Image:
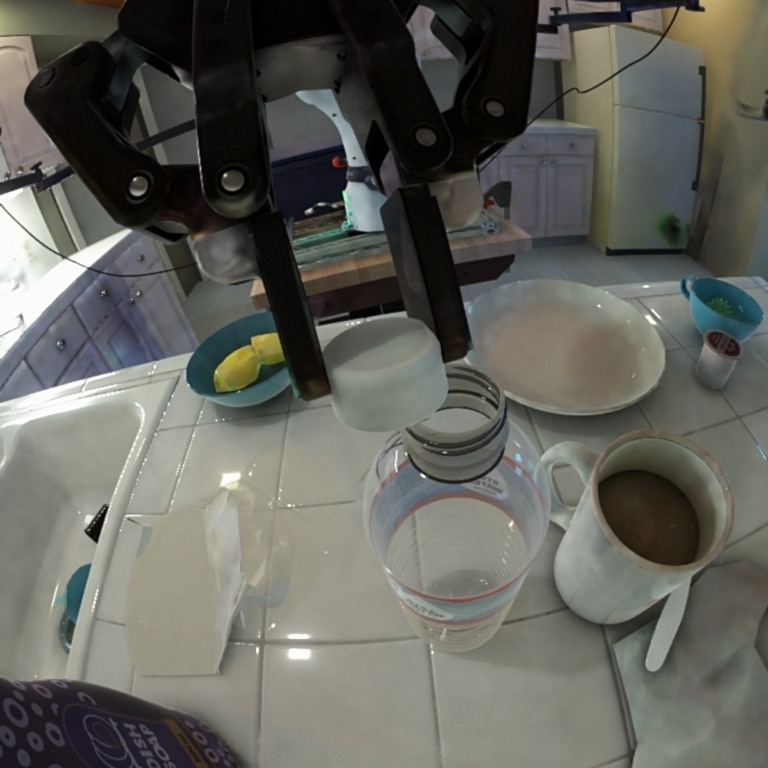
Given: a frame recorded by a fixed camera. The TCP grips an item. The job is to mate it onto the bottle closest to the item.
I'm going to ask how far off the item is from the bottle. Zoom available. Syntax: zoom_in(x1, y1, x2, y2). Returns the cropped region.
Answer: zoom_in(200, 240, 540, 580)
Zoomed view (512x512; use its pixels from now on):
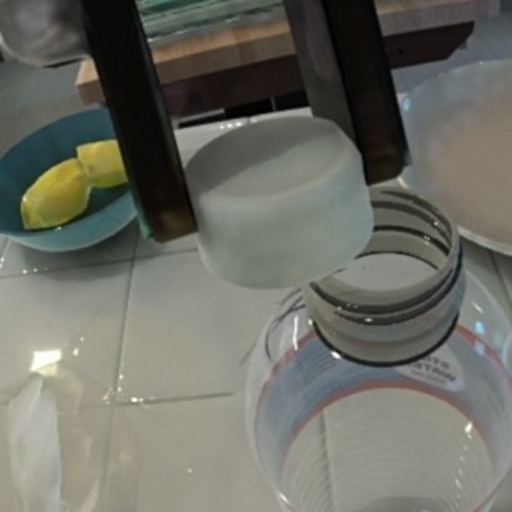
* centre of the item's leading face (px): x=286, y=230
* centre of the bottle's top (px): x=381, y=234
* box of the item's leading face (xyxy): [201, 182, 373, 290]
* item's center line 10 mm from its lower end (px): x=272, y=172
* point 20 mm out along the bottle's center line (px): x=375, y=126
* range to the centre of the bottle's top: 9.1 cm
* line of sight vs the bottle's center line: 45°
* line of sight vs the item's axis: 55°
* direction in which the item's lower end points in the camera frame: [0.19, 0.81, 0.56]
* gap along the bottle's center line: 4.9 mm
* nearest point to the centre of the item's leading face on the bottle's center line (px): x=380, y=210
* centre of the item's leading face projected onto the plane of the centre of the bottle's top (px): x=290, y=253

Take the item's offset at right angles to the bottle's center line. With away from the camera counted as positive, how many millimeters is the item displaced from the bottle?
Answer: -1.7 mm

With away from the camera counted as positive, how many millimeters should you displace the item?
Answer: 1.7 mm

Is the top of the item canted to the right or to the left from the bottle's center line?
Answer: left

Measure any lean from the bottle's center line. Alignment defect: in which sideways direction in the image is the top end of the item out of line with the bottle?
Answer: Left

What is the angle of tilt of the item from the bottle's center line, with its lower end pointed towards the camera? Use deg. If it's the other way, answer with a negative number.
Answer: +8

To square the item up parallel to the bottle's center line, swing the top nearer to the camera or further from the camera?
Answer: nearer

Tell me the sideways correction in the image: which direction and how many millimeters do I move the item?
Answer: Right, 14.2 mm
